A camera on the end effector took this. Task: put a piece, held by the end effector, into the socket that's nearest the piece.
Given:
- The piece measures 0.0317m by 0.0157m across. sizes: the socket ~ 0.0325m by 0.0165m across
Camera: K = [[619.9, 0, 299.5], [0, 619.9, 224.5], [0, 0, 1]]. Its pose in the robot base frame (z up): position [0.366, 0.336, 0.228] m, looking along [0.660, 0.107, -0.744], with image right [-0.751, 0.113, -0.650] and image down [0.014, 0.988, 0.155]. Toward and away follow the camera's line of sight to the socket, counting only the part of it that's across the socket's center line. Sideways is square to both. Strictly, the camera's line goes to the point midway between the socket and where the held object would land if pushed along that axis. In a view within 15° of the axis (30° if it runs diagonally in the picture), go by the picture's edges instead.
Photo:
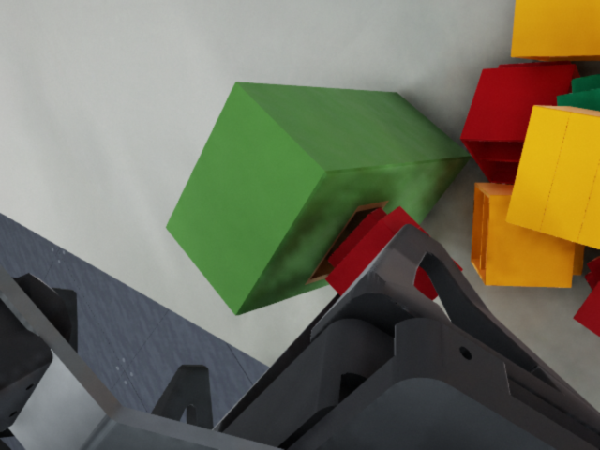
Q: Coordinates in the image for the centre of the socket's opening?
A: (346, 243)

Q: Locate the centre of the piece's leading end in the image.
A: (352, 233)

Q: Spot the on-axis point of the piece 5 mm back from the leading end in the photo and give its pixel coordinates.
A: (362, 244)

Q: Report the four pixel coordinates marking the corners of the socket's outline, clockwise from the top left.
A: (356, 211), (383, 206), (337, 270), (310, 279)

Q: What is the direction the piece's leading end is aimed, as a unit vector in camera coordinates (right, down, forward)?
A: [-0.68, -0.71, 0.17]

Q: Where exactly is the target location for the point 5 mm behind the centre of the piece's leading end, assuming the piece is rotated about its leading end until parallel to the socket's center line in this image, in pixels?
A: (362, 243)

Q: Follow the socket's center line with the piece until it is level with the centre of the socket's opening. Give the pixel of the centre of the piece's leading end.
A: (346, 227)

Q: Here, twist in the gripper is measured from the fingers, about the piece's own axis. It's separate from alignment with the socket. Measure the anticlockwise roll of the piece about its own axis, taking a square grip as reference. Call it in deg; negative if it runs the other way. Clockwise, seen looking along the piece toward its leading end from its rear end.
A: 3.6

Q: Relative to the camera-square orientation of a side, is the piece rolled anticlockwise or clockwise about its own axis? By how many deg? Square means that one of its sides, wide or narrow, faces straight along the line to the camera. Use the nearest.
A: 32.5° anticlockwise

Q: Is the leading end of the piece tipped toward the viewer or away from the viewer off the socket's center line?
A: toward

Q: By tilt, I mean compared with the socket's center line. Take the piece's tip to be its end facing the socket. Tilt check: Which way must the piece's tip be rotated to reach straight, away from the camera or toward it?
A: The tip must be rotated 13.8° away from the camera.

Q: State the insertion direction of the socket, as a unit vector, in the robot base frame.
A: [0.72, -0.69, 0.00]

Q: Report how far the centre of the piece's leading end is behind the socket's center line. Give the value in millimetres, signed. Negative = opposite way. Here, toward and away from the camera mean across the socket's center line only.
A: -11

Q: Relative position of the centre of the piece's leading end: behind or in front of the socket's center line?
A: in front

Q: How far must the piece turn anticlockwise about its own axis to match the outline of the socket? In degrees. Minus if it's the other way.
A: -2.1

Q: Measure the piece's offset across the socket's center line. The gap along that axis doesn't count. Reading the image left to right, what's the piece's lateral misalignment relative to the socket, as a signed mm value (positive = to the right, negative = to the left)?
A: +4 mm

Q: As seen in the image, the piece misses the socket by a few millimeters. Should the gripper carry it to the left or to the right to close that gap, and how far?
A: To the left, 4 mm

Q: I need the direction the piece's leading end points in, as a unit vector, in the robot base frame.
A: [0.61, -0.76, 0.20]

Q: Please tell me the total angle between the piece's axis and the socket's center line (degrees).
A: 13.8
